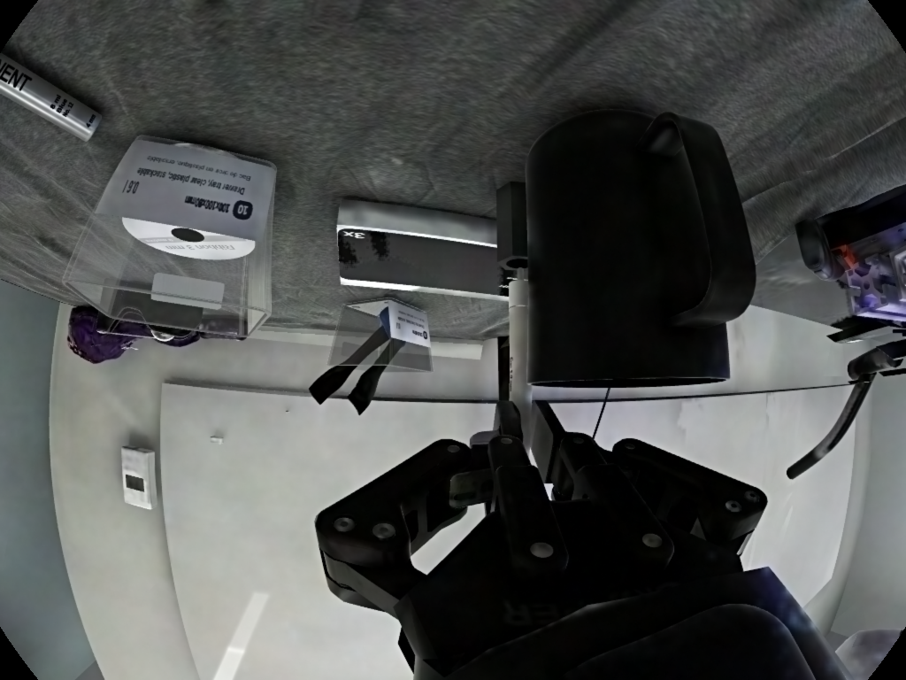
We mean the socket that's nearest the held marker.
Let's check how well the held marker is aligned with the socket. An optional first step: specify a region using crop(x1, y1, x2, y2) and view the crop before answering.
crop(460, 240, 580, 360)
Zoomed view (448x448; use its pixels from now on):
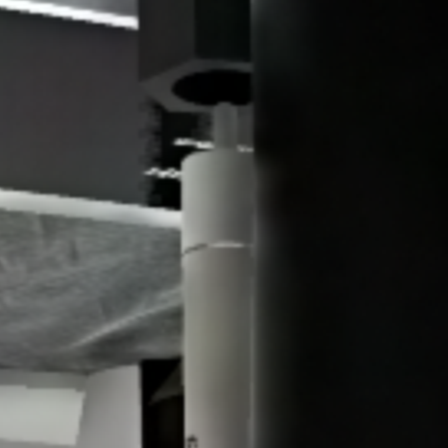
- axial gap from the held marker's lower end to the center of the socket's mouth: 3 mm
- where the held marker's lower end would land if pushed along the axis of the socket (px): [224, 81]
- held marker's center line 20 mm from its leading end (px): [226, 243]
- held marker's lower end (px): [224, 102]
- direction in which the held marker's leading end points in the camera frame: [0.03, -0.99, 0.17]
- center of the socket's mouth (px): [223, 88]
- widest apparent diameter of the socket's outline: 104 px
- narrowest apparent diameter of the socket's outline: 37 px
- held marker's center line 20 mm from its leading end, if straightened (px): [226, 244]
